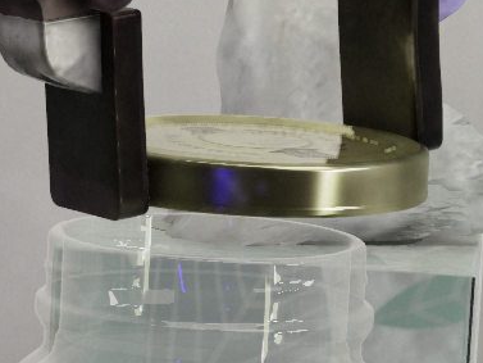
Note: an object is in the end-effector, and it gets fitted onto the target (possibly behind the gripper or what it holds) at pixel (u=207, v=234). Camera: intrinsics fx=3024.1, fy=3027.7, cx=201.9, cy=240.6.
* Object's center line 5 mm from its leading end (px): [251, 161]
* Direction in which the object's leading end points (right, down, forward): [-0.05, 0.98, 0.17]
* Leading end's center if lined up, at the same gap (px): [209, 197]
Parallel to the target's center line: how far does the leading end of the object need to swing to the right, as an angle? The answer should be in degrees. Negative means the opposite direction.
0
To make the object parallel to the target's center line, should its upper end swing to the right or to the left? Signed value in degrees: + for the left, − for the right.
0
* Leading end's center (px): [250, 188]
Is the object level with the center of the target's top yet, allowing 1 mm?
No
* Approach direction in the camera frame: [-0.05, 0.99, 0.15]
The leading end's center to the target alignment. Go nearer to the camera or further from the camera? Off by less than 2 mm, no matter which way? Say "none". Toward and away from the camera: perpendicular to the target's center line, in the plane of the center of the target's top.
Nearer
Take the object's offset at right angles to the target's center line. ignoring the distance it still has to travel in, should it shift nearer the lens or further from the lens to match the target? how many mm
nearer the lens, 15.5 mm
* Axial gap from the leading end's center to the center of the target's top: 6.9 mm
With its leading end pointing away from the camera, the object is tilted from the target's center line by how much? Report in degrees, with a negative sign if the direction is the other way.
1
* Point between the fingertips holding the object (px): [253, 209]
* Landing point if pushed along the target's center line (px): [248, 224]
